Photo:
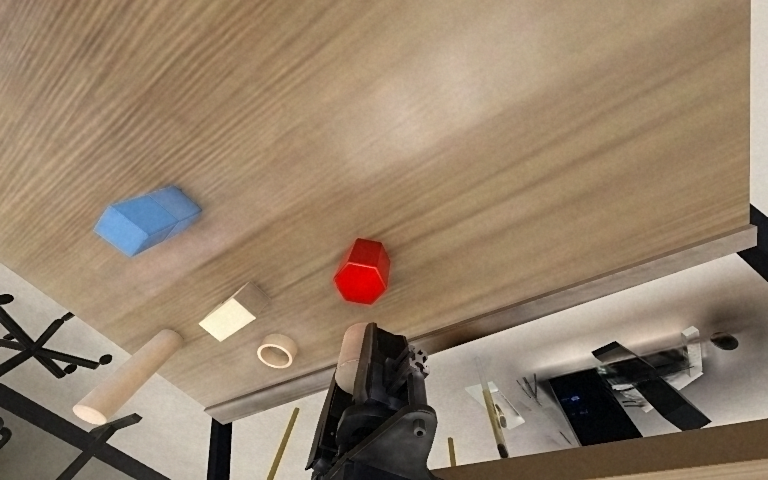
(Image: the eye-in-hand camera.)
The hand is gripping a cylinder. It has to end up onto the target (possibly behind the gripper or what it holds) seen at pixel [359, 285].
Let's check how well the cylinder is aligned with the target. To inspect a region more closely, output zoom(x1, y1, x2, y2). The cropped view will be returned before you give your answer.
zoom(290, 220, 460, 390)
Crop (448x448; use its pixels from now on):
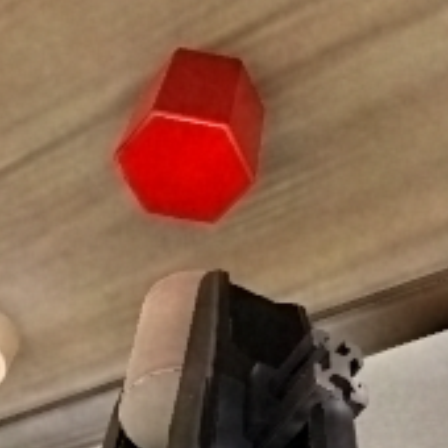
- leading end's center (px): [200, 313]
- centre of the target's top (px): [184, 171]
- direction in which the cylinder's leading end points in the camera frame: [0.03, -0.40, 0.92]
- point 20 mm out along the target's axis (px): [170, 218]
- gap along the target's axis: 36.2 mm
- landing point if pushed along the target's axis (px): [219, 216]

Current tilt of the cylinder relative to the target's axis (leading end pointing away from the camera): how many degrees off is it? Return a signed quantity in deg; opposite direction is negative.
4.2

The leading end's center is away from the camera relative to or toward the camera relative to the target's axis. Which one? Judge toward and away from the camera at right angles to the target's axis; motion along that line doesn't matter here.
away

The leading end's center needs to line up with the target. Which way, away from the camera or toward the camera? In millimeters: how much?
toward, 13.2 mm
